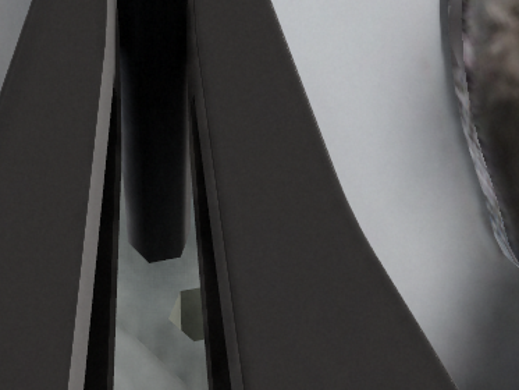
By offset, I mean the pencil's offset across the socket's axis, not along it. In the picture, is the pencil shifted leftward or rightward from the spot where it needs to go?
It's shifted leftward.
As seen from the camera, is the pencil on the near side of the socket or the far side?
far
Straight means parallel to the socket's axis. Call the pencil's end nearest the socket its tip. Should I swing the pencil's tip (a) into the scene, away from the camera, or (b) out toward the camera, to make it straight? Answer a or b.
b
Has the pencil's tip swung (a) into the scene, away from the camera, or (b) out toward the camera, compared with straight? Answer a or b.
a
